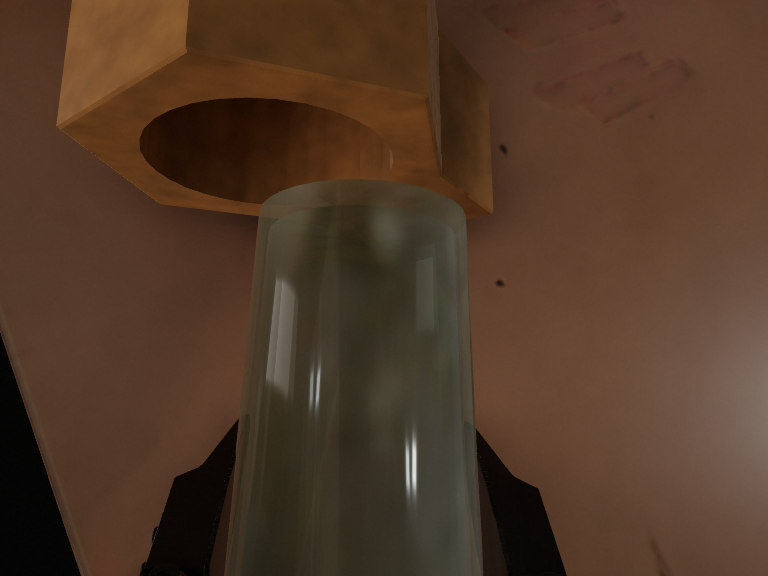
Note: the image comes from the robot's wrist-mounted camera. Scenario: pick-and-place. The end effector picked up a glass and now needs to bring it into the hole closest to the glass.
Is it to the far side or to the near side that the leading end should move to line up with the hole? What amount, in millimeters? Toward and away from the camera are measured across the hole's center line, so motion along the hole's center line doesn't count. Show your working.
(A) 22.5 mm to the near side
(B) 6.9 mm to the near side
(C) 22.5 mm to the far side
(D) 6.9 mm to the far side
Leading end at [363, 220], hole at [269, 161]
Gap along the axis ≈ 7.5 mm
Pushed straight in, it lands at [363, 196]
Its miss has a component of 32.0 px to the far side
Scale that way ≈ 1.42 px/mm
Offset = 32.0 / 1.42 = 22.5 mm
Answer: A

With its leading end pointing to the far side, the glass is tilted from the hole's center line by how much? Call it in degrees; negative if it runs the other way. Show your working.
If it were straight, the glass would be seen about 70° from end-on
It's seen about 70° from end-on
Its rear end leans 70 - 70 = 0°
Answer: 0

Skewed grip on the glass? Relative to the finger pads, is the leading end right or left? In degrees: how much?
Left, 1°

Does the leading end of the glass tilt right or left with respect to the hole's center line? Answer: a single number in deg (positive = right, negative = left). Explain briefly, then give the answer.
Leading end at [363, 220]
50 mm back along its center line: [358, 392]
If it were straight, that would be at [362, 392]
The difference has a component of 3.7 px left
At about 3.63 px/mm, that's 3.7 / 3.63 = 1.0 mm
Its rear end leans asin(1.0 / 50) = 1° that way, so its leading end points right
Answer: +1

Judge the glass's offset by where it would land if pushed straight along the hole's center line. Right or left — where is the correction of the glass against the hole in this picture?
Left

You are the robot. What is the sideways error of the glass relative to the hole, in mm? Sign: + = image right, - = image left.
+25.8 mm

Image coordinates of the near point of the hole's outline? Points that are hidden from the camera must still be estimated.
[260, 97]

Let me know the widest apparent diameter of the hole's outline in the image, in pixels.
253 px

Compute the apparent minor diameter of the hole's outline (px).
106 px

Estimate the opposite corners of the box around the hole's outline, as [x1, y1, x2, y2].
[140, 97, 392, 205]

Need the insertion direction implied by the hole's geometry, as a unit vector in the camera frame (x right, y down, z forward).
[0.00, -0.97, 0.24]

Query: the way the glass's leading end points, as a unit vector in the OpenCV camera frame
[0.02, -0.97, 0.25]

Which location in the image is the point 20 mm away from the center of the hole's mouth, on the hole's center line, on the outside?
[266, 234]
